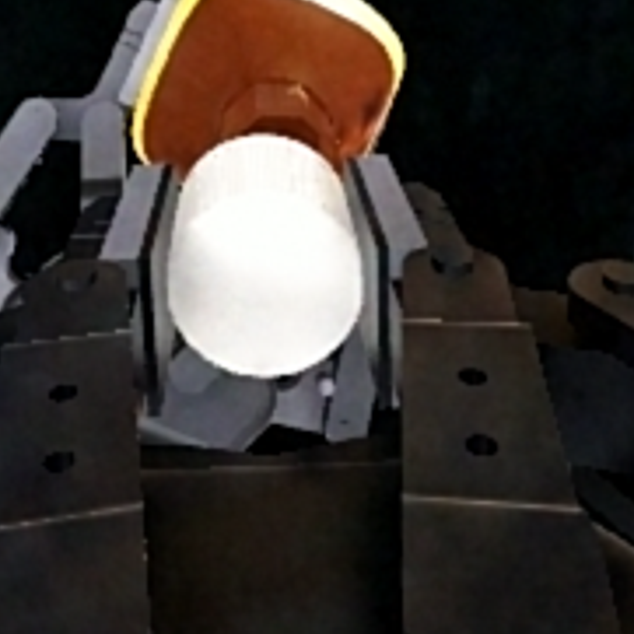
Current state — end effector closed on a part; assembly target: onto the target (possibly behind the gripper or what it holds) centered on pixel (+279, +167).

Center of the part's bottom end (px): (262, 216)
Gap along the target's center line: 14.8 mm
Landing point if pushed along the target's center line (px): (259, 189)

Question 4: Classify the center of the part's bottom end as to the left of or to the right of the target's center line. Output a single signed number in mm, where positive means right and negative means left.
-4.2

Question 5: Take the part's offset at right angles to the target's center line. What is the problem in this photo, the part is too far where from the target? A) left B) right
A

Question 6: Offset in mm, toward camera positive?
-3.7 mm

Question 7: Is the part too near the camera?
No

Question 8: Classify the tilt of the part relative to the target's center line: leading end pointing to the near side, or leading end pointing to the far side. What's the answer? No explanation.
Near side

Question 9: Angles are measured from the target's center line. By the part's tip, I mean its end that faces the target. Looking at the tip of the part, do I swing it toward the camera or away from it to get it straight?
Away
